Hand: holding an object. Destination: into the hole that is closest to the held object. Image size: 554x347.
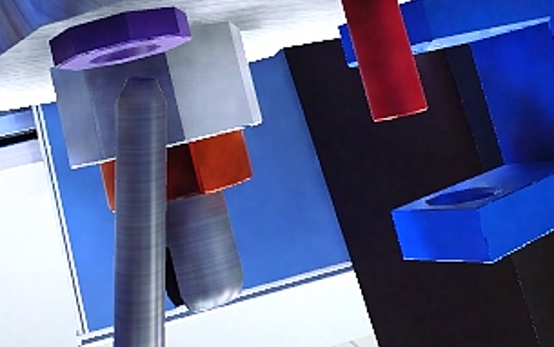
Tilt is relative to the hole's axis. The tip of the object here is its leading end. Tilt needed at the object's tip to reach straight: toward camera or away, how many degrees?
Away, 6°

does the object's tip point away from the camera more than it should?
no

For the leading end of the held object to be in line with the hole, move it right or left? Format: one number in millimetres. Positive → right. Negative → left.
-1.6

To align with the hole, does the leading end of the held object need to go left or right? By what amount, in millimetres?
left, 1.6 mm

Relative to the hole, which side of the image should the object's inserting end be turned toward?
Left
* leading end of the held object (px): [141, 76]
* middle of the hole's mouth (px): [124, 54]
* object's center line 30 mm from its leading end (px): [139, 297]
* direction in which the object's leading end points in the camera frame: [0.01, -1.00, 0.04]
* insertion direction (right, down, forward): [-0.23, -0.97, 0.12]
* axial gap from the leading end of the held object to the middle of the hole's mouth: 3.6 mm
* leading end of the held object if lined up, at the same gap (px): [130, 79]
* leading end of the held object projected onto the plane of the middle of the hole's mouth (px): [136, 51]
